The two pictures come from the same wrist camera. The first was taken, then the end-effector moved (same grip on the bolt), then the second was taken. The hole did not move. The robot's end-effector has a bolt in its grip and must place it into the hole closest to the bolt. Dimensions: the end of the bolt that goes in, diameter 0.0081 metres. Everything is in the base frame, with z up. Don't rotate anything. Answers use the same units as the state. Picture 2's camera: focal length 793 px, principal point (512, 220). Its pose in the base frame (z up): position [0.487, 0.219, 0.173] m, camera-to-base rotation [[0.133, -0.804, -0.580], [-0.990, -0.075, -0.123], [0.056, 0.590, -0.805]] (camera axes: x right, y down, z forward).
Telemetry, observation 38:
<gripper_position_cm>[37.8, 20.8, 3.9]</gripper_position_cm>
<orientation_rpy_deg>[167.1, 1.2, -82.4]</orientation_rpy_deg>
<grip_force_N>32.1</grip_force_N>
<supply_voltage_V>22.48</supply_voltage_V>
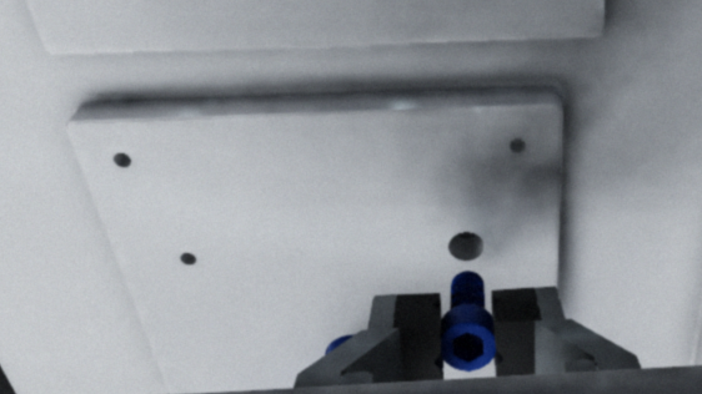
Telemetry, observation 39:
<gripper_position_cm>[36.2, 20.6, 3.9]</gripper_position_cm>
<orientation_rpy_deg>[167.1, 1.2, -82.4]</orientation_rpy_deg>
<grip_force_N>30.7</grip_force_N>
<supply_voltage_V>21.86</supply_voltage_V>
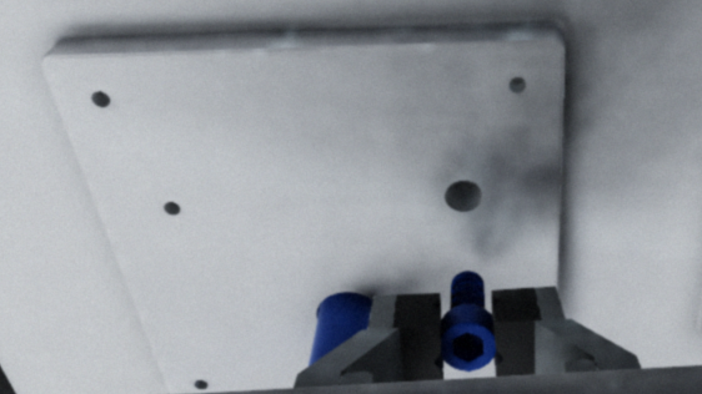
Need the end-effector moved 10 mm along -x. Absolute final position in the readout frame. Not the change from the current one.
[35.2, 20.6, 3.9]
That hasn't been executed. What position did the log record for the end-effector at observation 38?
[37.8, 20.8, 3.9]
